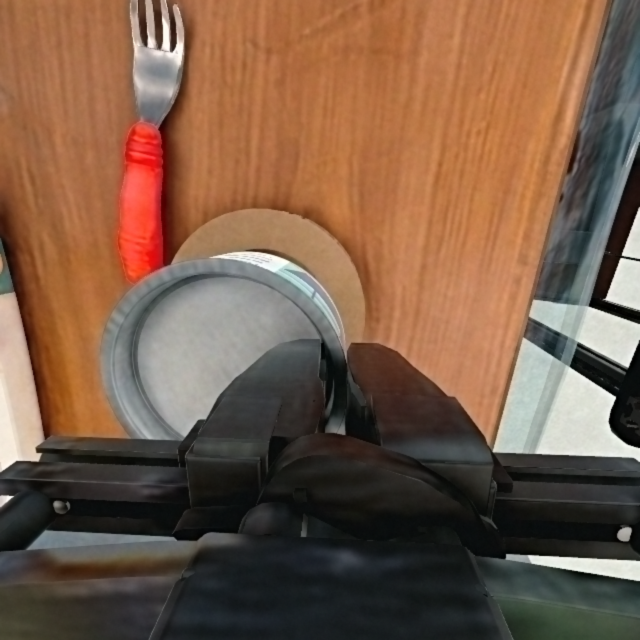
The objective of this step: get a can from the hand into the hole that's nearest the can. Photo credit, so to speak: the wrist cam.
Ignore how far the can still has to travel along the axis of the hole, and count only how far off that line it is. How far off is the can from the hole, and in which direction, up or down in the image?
5 mm up
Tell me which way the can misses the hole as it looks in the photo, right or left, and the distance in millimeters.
Right, 10 millimeters
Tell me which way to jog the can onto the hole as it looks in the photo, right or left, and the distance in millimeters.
Left, 10 millimeters
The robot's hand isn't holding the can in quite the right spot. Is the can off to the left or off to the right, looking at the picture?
It's off to the right.
